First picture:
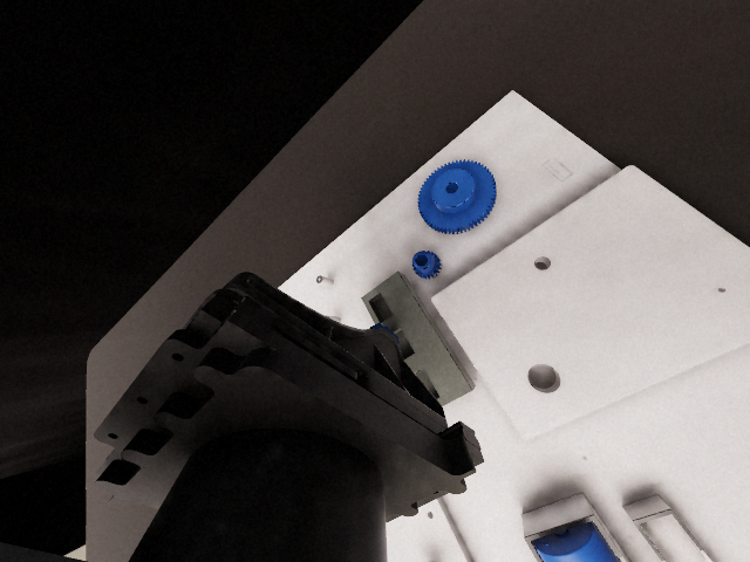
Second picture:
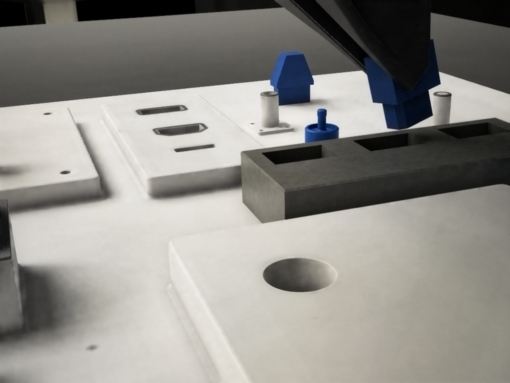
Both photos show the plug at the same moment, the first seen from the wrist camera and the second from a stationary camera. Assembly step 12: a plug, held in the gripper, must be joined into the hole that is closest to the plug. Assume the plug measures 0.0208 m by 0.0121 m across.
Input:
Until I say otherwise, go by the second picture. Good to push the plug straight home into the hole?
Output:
Not yet. Swing the plug's back end 13° right and 3° away from the camera, pivoting on its leading end. Roll it 14° clockwise, as seen from its back end. Shift the plug 7.1 mm left and 7.1 mm towards the camera. Then guide it straight in.
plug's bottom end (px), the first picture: [389, 335]
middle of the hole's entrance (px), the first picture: [400, 344]
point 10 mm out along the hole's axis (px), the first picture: [395, 344]
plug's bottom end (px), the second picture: [412, 120]
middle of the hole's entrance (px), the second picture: [390, 141]
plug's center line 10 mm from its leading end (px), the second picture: [406, 93]
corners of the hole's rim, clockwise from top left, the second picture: [352, 140], [408, 133], [428, 143], [370, 151]
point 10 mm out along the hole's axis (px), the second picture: [391, 113]
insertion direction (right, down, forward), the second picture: [0.03, 0.93, 0.36]
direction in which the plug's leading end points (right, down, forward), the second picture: [0.26, 0.90, 0.35]
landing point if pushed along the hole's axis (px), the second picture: [411, 136]
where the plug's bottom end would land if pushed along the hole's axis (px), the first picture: [392, 335]
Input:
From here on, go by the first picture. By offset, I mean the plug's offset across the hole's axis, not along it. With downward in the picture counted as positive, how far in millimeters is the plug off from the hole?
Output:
-7.4 mm
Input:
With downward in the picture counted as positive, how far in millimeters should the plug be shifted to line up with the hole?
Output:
+7.4 mm
